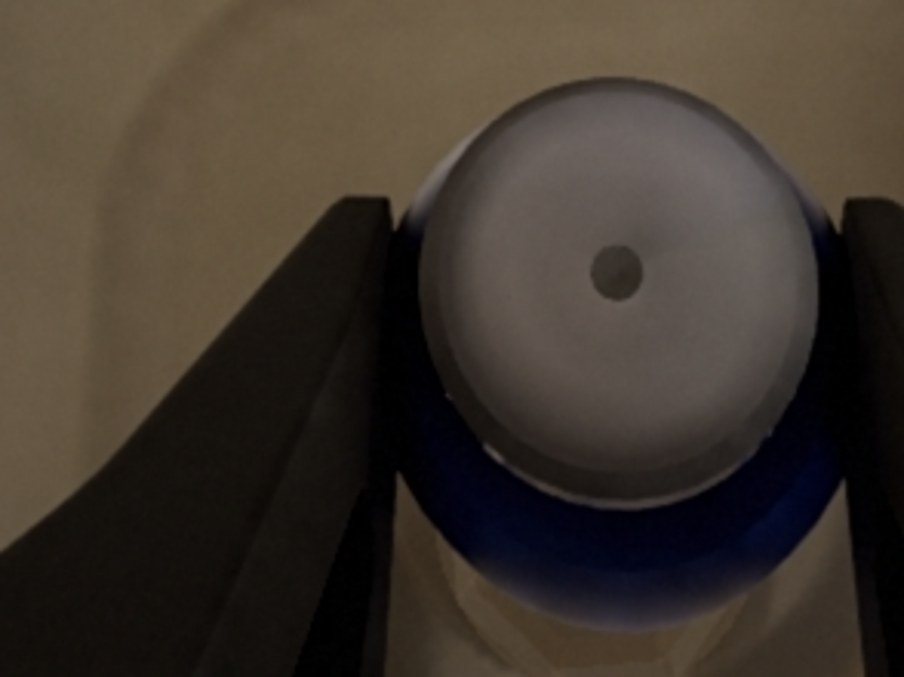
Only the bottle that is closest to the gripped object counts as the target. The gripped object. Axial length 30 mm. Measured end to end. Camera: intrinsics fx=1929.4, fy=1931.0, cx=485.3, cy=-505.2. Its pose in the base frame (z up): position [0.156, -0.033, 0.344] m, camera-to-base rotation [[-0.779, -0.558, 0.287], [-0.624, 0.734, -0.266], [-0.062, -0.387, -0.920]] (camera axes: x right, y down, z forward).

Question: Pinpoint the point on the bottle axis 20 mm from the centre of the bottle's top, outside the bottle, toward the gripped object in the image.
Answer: [593, 555]
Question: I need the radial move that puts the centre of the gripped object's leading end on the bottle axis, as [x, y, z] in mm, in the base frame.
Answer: [-4.8, 8.7, 0.0]
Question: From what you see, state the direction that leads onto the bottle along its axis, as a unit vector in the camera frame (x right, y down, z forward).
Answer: [0.06, 0.39, 0.92]
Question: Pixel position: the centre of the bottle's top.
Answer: [596, 520]
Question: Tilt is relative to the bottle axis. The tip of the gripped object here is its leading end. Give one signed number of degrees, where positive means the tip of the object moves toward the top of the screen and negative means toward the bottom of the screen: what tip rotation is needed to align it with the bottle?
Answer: 9.6
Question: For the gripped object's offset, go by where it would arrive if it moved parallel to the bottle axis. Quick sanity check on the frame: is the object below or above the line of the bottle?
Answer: Above
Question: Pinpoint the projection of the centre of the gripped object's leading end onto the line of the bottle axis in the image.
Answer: [592, 561]
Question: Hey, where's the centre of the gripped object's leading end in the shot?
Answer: [617, 372]
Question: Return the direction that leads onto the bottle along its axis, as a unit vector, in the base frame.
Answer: [0.00, 0.00, -1.00]
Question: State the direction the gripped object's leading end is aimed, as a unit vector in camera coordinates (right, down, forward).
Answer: [0.06, 0.53, 0.84]
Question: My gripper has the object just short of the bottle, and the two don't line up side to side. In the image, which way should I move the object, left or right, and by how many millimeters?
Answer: Left, 2 mm
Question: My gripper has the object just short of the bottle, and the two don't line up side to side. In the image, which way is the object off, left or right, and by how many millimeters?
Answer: Right, 2 mm
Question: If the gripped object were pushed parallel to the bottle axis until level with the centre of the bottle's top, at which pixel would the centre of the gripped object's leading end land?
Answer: [617, 362]
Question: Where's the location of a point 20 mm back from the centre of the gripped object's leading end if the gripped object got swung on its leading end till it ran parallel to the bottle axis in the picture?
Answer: [618, 385]
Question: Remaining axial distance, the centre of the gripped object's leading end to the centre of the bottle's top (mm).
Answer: Hard to tell from nearly end-on: probably 11 to 27 mm. A side view would help.
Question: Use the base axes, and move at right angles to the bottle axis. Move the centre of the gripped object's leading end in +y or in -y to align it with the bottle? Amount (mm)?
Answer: 9 mm +y
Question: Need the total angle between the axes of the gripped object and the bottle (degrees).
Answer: 9.6
